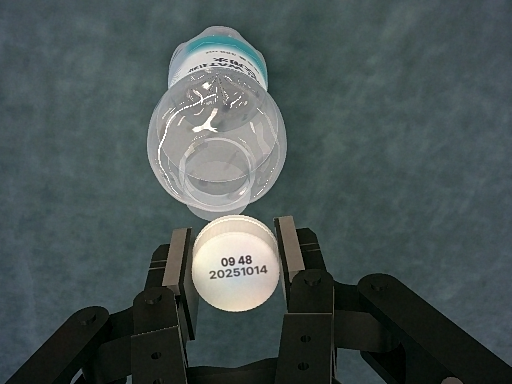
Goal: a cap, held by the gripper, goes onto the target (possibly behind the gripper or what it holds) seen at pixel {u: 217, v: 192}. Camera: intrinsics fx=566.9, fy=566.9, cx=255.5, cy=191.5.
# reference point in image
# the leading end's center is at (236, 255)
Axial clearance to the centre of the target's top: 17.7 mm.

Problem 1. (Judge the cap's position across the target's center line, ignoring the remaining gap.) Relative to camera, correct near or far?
Near

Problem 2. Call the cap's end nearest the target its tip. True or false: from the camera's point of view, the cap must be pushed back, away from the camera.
False

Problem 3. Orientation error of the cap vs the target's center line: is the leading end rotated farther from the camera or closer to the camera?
Farther

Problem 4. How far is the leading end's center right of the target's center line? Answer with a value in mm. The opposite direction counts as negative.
6

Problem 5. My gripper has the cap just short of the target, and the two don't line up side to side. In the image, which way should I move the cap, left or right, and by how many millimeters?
Left, 6 mm

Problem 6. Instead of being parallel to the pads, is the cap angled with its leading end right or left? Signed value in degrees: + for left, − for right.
0

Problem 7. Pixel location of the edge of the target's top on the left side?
(182, 192)

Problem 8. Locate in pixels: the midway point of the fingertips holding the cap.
(236, 253)

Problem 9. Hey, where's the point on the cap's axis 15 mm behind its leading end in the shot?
(235, 274)

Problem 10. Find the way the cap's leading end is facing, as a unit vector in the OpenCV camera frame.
[-0.03, -0.31, 0.95]

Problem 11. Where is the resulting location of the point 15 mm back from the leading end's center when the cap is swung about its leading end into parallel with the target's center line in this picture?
(237, 280)

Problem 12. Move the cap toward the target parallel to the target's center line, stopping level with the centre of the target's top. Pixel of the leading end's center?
(234, 229)

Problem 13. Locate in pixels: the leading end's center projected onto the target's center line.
(216, 216)
